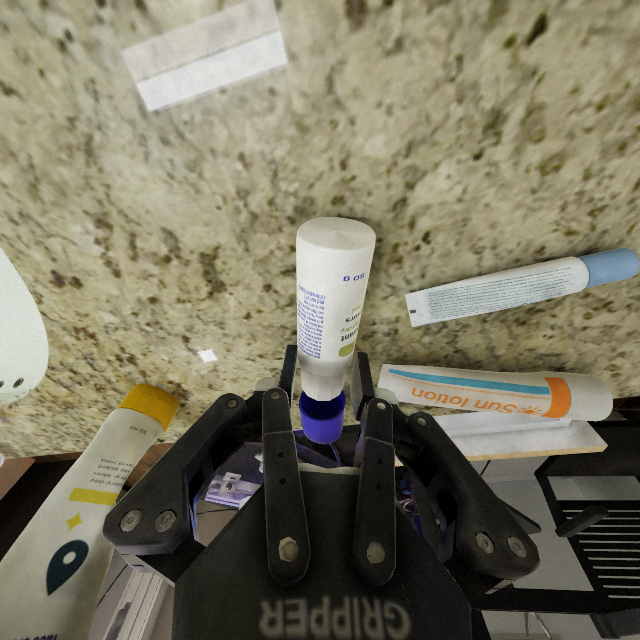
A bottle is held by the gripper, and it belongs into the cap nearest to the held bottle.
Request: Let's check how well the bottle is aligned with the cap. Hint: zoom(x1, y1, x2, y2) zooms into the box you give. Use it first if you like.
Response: zoom(190, 250, 420, 480)
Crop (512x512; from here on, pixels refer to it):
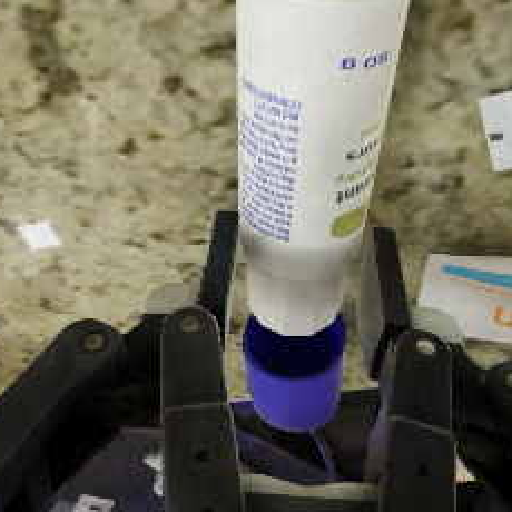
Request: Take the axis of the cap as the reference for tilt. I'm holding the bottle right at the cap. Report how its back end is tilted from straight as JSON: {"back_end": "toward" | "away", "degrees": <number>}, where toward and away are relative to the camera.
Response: {"back_end": "toward", "degrees": 6.2}
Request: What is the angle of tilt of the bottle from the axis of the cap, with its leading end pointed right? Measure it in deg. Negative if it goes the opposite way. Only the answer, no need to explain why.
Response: -4.2
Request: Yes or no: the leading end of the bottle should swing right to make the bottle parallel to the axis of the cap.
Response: Yes
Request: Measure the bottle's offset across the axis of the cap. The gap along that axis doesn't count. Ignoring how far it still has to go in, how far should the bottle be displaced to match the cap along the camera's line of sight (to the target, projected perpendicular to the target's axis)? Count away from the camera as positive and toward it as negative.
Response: -3 mm
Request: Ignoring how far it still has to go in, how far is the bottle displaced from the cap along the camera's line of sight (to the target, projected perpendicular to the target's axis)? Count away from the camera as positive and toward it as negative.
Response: +3 mm
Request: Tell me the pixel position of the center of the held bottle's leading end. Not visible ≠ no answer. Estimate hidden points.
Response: [294, 293]
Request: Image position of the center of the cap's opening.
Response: [294, 334]
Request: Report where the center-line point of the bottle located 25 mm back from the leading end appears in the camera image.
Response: [299, 247]
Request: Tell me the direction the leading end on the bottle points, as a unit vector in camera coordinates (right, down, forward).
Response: [-0.05, 0.74, 0.67]
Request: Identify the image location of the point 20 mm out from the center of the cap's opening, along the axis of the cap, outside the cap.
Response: [293, 296]
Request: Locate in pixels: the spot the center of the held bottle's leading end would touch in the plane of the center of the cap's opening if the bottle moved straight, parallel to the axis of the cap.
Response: [295, 326]
